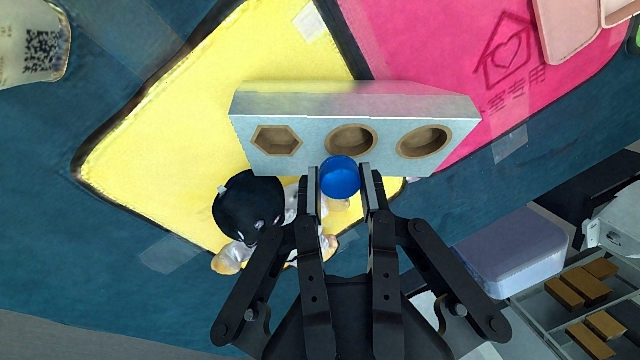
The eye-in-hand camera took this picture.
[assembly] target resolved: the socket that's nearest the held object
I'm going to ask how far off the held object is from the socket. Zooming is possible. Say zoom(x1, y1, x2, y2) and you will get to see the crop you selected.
zoom(250, 90, 390, 230)
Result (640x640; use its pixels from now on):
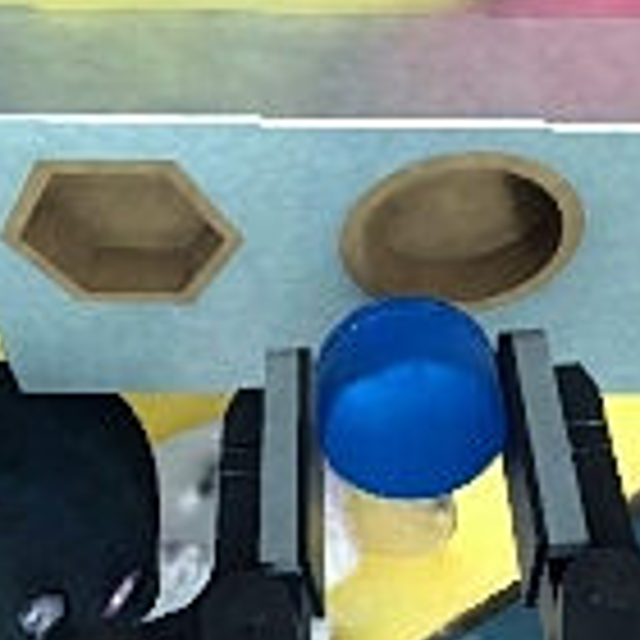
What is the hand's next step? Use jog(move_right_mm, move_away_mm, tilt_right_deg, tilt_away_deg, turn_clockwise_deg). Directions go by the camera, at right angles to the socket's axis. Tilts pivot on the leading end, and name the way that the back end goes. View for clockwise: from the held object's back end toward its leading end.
jog(11.2, -7.1, -1, 19, 0)
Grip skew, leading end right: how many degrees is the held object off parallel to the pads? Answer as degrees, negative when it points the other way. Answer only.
0
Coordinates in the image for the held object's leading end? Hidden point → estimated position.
(405, 369)
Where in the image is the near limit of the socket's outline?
(456, 168)
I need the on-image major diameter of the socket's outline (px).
206 px
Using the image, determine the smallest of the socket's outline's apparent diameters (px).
133 px
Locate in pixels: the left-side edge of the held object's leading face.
(315, 380)
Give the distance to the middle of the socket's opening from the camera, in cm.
16.4 cm
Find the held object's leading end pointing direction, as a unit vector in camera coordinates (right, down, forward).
[0.02, -0.65, 0.76]
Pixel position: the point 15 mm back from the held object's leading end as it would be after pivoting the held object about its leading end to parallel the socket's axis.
(411, 449)
